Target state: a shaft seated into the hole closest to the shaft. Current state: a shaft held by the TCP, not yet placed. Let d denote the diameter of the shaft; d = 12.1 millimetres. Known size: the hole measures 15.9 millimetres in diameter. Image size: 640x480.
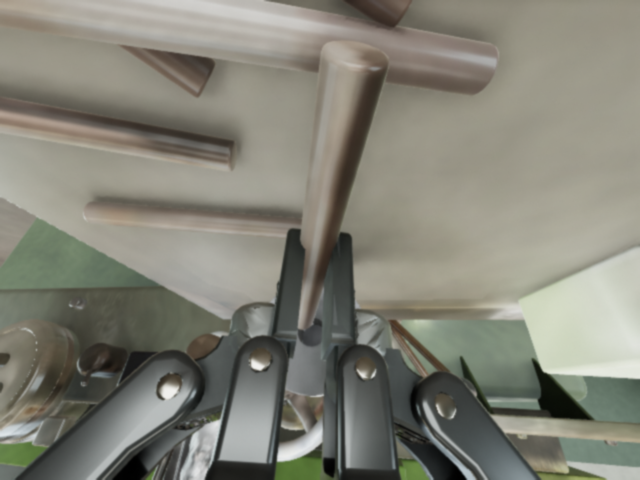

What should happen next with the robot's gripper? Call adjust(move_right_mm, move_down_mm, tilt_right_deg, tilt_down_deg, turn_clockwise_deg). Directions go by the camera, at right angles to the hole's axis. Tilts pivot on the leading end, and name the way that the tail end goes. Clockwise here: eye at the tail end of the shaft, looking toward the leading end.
adjust(3.9, 4.3, -12, 6, 0)

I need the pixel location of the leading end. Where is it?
(302, 319)

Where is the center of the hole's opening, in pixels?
(311, 331)

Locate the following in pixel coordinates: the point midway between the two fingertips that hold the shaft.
(317, 245)

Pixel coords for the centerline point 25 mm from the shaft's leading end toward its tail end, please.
(306, 299)

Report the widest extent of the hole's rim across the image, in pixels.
30 px

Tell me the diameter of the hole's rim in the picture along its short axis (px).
28 px

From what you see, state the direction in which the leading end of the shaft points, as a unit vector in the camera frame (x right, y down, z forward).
[-0.13, 0.60, 0.79]

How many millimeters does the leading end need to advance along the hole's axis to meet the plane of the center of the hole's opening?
Unclear from nearly end-on: roughly 0 to 14 mm. A side view would settle it.

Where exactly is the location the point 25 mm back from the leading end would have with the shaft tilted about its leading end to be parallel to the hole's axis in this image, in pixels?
(294, 304)

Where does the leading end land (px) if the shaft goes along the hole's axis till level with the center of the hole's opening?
(305, 324)
